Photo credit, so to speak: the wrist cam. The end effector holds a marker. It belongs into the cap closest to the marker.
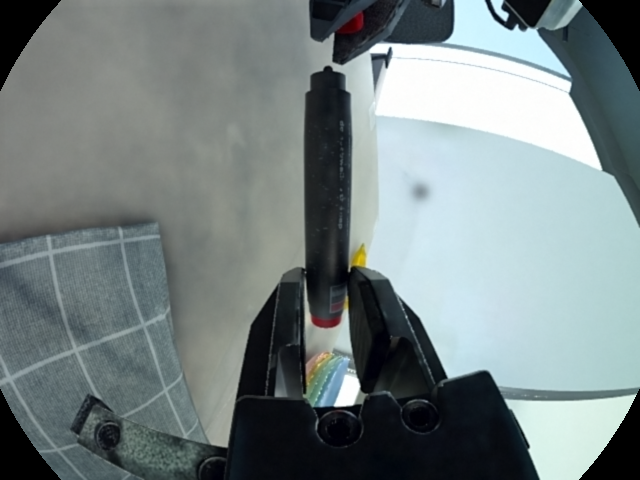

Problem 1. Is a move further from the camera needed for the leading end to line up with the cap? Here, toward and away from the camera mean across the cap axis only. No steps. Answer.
yes
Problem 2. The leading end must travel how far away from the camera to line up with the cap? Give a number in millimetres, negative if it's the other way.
+3.3
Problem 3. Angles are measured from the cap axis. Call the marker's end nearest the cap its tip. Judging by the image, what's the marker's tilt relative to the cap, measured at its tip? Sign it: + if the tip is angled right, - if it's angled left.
-5°
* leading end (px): (328, 65)
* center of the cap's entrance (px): (341, 23)
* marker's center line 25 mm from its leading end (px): (328, 124)
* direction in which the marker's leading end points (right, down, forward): [0.00, -0.96, -0.29]
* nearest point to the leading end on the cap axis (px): (336, 69)
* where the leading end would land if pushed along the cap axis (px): (333, 18)
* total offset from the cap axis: 4.8 mm
